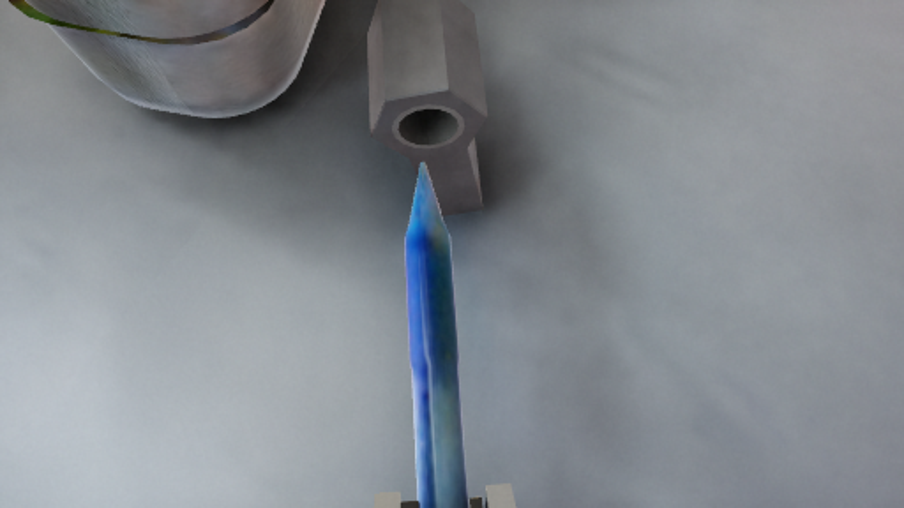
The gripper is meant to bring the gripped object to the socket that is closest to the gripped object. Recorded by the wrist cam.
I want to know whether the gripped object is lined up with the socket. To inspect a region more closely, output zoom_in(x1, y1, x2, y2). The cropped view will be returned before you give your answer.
zoom_in(280, 0, 570, 290)
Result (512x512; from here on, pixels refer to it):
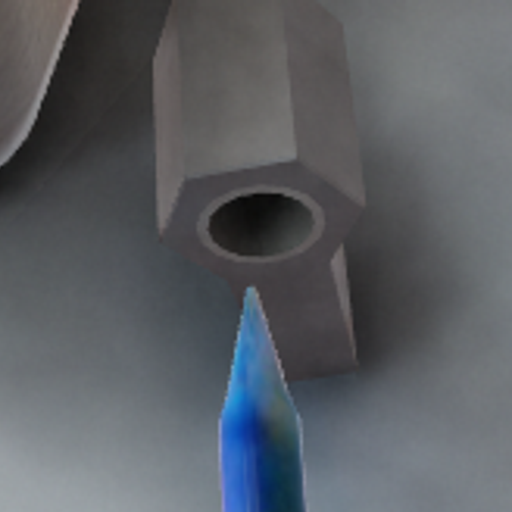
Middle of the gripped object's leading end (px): (251, 288)
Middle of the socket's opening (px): (261, 226)
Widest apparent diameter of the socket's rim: 107 px
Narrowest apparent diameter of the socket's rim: 64 px
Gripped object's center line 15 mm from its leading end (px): (258, 397)
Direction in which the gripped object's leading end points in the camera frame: [-0.08, -0.91, 0.41]
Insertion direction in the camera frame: [-0.08, -0.90, 0.42]
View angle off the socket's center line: 54°
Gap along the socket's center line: 11.0 mm
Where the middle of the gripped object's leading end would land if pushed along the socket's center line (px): (246, 215)
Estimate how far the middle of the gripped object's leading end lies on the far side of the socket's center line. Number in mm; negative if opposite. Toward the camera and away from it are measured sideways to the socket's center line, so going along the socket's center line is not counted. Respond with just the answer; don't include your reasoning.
-2.5
